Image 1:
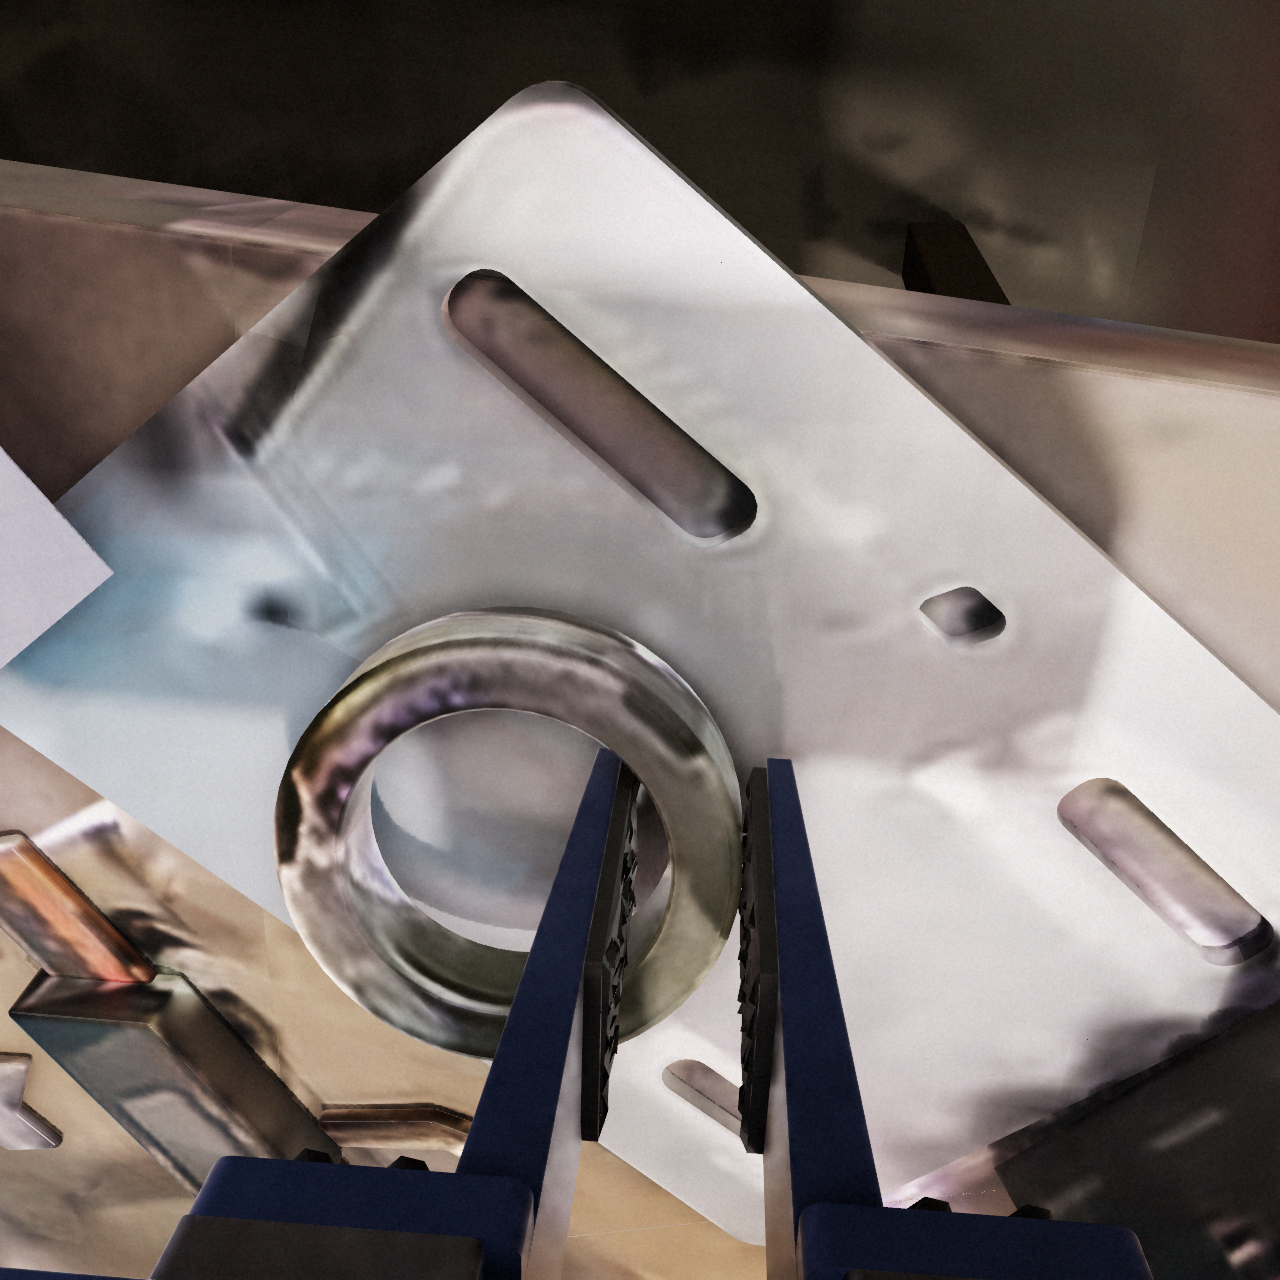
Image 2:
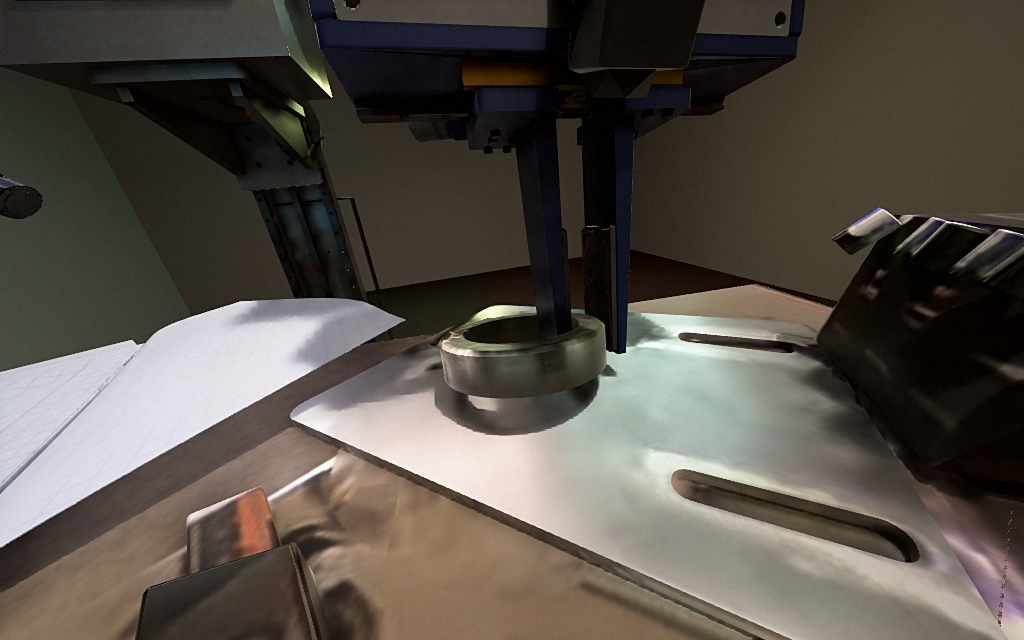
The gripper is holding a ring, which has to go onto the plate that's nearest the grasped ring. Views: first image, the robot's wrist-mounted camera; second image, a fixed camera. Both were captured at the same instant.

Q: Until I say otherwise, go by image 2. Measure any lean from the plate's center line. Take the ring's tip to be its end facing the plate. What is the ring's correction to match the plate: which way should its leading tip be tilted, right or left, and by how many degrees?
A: Left, 1.5 degrees
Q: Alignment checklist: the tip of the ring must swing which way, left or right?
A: left
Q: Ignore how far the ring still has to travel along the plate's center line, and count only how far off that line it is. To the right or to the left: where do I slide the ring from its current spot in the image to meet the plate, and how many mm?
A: To the right, 24 mm
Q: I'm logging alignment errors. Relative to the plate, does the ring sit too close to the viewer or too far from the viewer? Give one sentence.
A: It sits too close to the viewer.
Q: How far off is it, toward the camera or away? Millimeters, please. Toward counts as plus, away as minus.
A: +9 mm
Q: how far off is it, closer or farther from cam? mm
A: closer, 9 mm
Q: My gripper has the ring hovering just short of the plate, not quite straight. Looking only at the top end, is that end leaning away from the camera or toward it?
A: Away from the camera.
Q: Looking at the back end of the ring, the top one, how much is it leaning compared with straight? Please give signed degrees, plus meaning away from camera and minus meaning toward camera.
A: +11.6°
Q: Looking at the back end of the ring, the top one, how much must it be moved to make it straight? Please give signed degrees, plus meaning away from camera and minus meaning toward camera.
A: -11.6°
